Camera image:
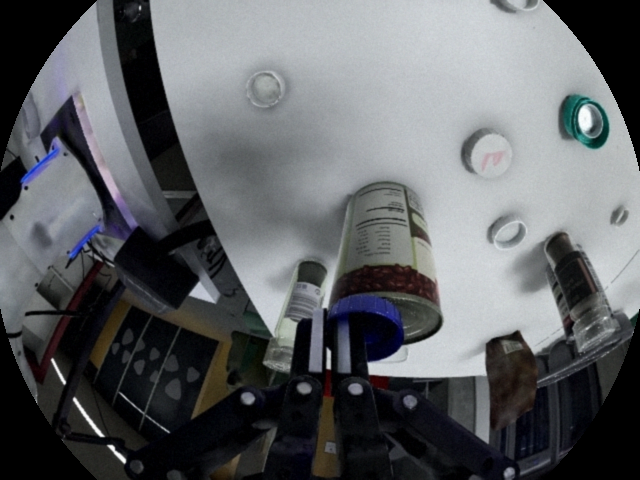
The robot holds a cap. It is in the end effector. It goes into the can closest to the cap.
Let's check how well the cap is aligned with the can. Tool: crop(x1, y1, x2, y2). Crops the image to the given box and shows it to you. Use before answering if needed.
crop(210, 160, 520, 470)
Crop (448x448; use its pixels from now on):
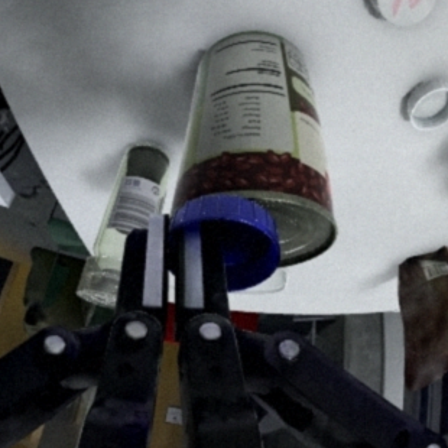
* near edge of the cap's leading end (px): (223, 192)
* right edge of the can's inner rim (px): (332, 243)

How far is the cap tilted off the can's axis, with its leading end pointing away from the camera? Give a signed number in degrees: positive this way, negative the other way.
19

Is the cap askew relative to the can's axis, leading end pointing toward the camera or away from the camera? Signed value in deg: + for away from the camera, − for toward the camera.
19
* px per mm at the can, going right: 2.3
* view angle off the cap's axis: 46°
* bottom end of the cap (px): (222, 234)

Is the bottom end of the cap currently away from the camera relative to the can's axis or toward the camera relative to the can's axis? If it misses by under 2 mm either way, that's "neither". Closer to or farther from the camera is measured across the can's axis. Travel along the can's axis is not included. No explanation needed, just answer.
toward
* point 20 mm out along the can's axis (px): (247, 286)
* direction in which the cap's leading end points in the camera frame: [0.22, -0.43, 0.87]
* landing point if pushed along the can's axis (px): (224, 214)
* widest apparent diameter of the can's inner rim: 168 px
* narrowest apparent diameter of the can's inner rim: 69 px

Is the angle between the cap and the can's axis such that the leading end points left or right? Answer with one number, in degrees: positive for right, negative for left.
-1

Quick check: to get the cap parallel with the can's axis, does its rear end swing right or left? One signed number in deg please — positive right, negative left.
-1
